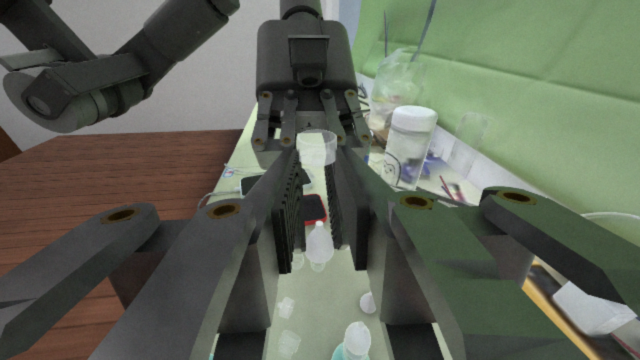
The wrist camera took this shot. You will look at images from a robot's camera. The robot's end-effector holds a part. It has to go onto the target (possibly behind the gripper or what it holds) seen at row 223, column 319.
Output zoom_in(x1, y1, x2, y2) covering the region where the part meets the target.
zoom_in(250, 100, 410, 260)
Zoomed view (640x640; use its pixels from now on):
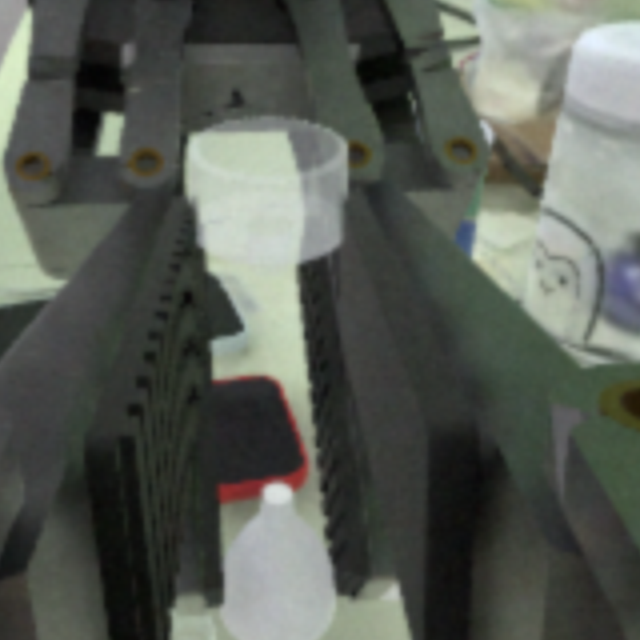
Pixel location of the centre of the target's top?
(278, 493)
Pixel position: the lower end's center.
(269, 265)
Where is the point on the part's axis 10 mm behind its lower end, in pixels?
(268, 197)
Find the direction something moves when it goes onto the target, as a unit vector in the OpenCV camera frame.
[-0.01, 0.83, 0.56]
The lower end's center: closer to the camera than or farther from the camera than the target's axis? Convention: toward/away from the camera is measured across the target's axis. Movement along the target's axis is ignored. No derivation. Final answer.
Farther
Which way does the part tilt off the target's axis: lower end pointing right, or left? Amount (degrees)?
0°
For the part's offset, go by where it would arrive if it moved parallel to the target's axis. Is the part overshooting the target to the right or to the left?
left
